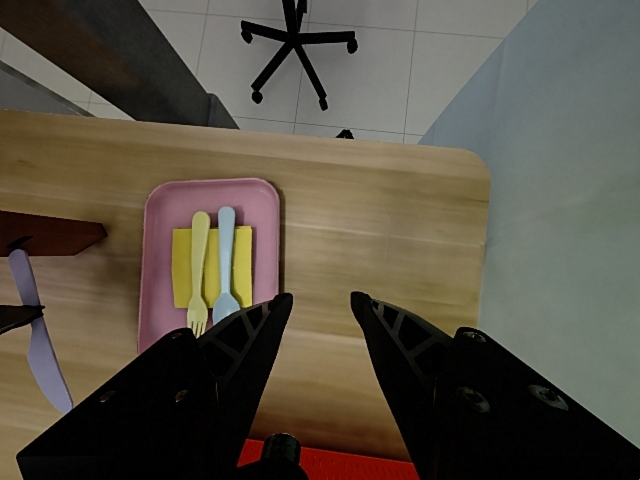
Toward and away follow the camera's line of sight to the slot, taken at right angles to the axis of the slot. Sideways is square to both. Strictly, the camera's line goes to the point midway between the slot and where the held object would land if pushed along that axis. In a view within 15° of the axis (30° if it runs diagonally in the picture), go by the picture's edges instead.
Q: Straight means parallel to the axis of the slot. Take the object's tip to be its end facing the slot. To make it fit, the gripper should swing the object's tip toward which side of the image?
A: Left
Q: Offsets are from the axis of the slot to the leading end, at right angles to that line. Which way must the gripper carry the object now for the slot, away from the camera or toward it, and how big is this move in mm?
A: Toward the camera, 13.8 mm.
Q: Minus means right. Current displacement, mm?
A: 4.0 mm
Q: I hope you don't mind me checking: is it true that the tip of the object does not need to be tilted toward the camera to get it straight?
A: No
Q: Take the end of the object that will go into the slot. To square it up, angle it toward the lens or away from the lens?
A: Toward the lens
